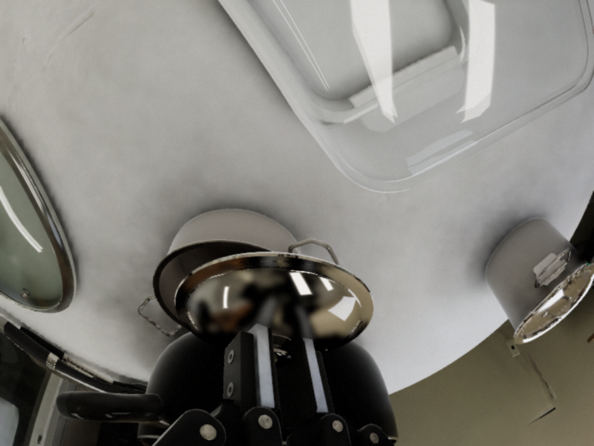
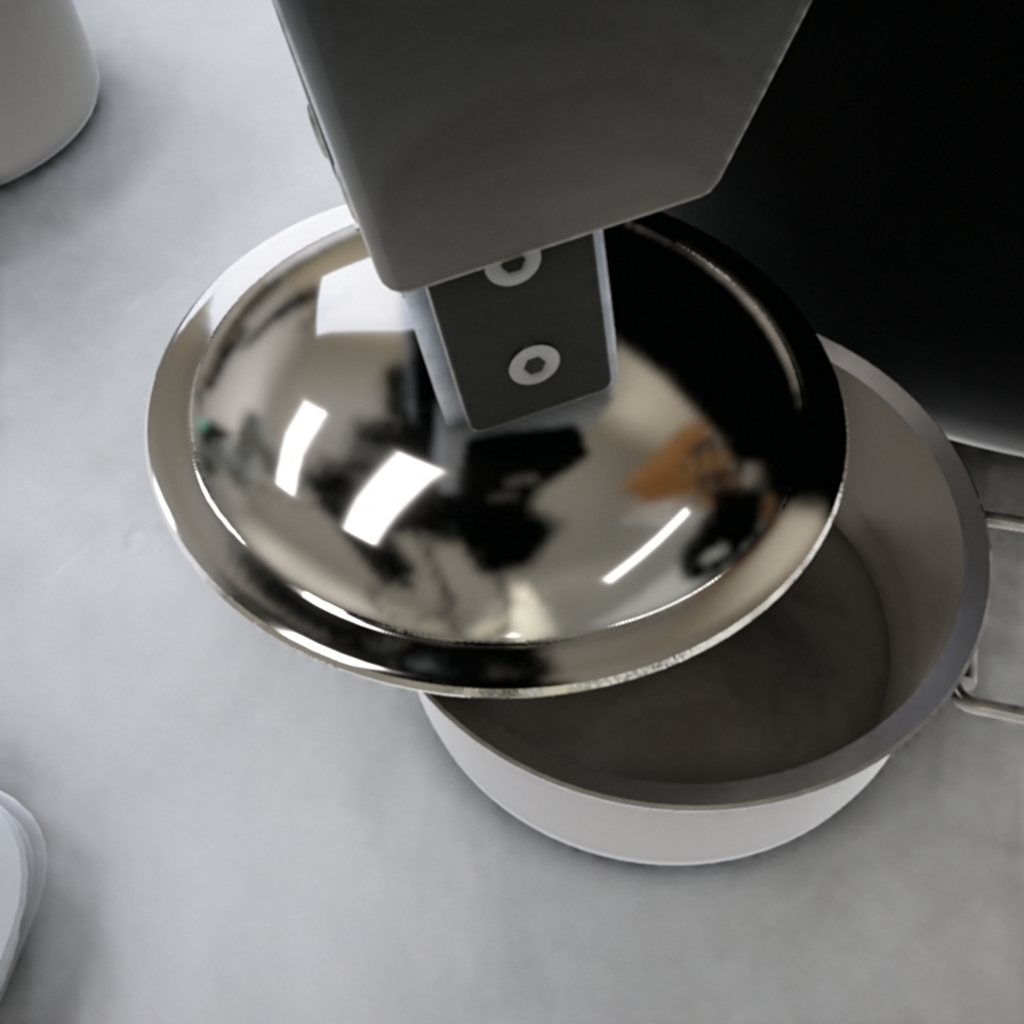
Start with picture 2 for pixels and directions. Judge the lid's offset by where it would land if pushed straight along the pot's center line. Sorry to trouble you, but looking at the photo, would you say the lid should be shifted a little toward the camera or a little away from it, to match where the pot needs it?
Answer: toward
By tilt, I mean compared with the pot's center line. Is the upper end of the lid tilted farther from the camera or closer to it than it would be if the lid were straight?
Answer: farther
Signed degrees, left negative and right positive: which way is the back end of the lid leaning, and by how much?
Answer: +4°
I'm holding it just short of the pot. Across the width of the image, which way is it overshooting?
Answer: To the left.
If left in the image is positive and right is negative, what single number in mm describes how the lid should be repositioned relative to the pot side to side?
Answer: -25.0 mm
